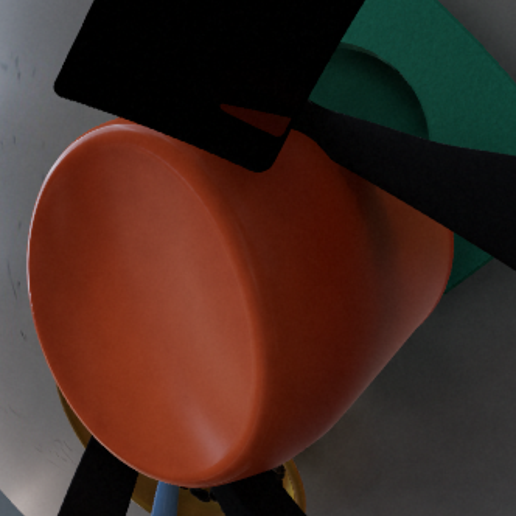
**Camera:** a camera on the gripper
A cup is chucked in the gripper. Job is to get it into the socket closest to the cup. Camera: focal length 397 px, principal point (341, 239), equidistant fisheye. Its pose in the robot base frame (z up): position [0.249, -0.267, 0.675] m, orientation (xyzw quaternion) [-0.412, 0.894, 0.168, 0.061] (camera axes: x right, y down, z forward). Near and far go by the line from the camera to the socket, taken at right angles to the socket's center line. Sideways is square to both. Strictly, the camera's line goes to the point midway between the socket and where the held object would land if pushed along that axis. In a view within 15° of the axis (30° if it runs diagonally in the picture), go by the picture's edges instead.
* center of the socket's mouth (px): (319, 147)
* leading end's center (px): (340, 244)
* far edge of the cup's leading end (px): (255, 284)
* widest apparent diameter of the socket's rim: 212 px
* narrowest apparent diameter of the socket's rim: 204 px
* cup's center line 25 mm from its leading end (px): (308, 255)
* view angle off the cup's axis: 20.4°
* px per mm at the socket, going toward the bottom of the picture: 3.0
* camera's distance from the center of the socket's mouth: 12.9 cm
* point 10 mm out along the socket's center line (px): (309, 148)
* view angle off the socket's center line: 17.7°
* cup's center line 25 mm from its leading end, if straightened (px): (315, 270)
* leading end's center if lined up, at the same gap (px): (311, 148)
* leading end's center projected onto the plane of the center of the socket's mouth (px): (346, 237)
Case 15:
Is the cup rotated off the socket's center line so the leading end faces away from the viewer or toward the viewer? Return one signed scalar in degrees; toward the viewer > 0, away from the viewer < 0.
0.3
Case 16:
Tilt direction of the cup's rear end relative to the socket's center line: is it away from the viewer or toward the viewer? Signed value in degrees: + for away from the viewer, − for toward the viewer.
0.3
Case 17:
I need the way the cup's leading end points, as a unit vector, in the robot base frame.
[-0.17, 0.04, -0.99]
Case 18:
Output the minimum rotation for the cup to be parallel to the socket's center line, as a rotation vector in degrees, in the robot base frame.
[-2, -10, 0]
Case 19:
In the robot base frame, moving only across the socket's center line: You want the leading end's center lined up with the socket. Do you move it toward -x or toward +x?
+x
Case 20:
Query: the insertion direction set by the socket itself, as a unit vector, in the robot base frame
[0.00, 0.00, -1.00]
